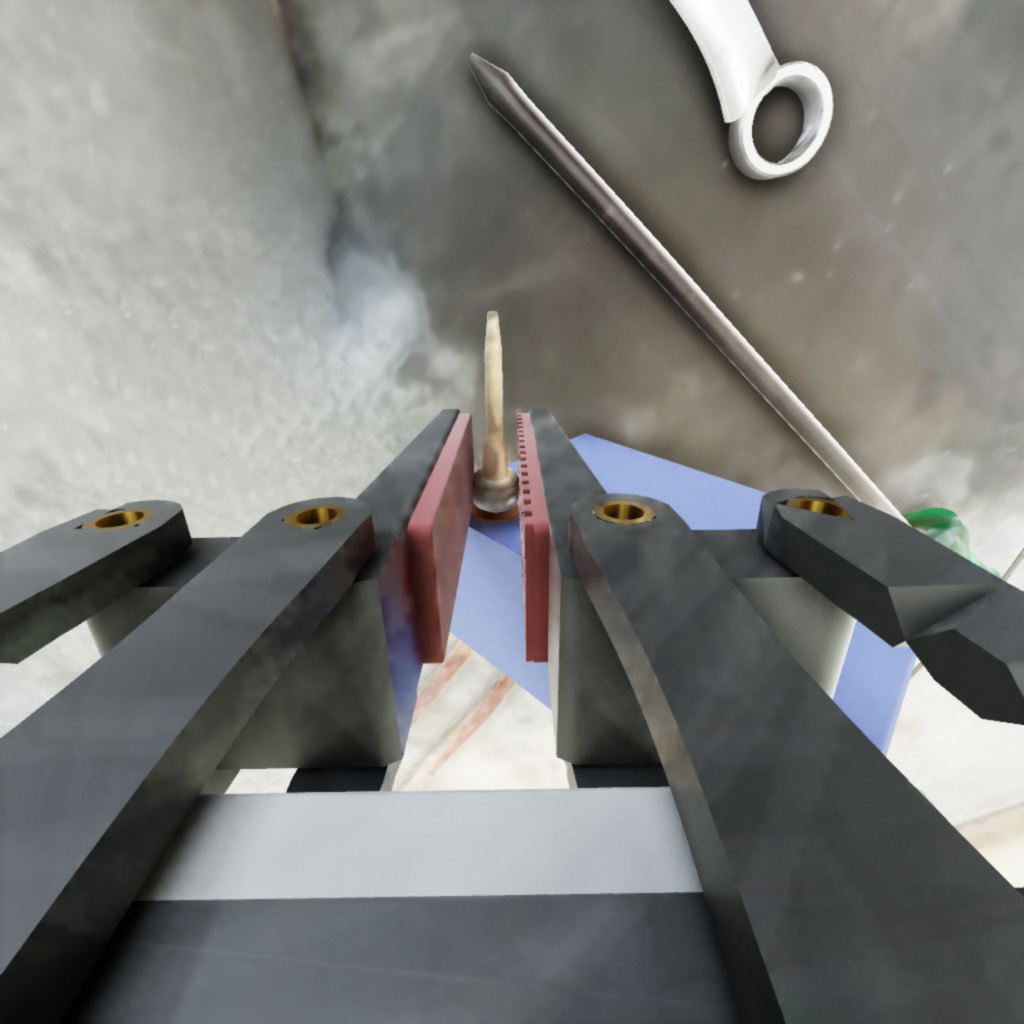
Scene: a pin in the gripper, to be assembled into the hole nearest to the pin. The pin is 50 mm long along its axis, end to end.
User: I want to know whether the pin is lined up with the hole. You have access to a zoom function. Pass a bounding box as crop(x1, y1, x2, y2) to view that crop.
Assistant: crop(370, 310, 680, 620)
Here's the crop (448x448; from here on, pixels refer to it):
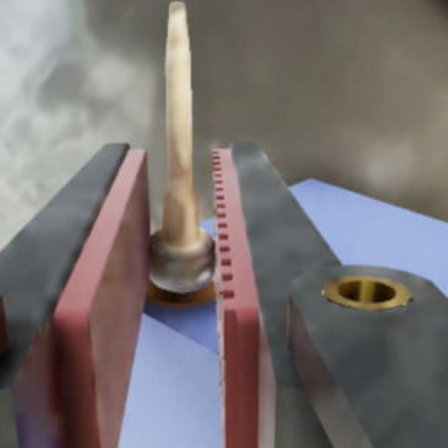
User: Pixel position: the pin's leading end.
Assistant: (181,281)
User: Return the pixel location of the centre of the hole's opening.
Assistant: (179,286)
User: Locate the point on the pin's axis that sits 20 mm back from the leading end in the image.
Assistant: (180,187)
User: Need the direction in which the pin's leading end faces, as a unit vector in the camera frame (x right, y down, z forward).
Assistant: [-0.01, 0.76, 0.65]
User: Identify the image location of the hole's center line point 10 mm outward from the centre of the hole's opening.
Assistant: (180,239)
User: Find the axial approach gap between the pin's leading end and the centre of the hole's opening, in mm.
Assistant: 3.9
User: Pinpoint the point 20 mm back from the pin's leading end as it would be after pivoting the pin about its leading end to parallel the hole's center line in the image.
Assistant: (183,177)
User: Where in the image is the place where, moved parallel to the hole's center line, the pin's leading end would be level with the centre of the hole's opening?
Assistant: (181,299)
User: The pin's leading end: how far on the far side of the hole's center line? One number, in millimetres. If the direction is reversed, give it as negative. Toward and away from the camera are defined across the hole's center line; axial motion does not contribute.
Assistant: -4.9
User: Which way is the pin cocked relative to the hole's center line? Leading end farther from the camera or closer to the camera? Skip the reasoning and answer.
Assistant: farther
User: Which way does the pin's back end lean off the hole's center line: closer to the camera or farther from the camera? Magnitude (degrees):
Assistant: 11.2° closer
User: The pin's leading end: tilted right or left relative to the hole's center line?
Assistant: right
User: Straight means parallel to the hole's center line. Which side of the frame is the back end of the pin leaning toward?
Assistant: Left
